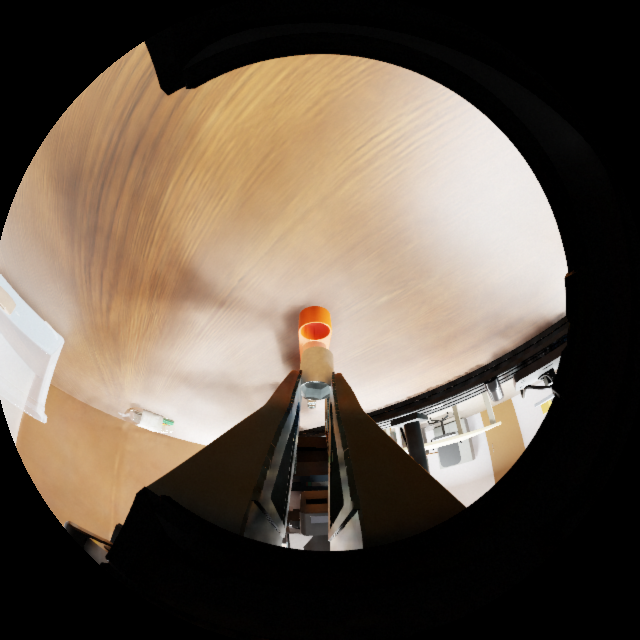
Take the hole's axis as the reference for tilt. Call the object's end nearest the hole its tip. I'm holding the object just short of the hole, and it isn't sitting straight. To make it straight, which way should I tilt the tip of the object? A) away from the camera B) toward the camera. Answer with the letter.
B
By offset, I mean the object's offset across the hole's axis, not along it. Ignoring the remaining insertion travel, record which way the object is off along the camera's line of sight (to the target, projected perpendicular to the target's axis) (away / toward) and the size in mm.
Toward, 3.4 mm
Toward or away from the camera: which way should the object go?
Away from the camera
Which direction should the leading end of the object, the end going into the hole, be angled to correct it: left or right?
left
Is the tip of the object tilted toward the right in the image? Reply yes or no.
yes
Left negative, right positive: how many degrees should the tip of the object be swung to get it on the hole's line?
-3°
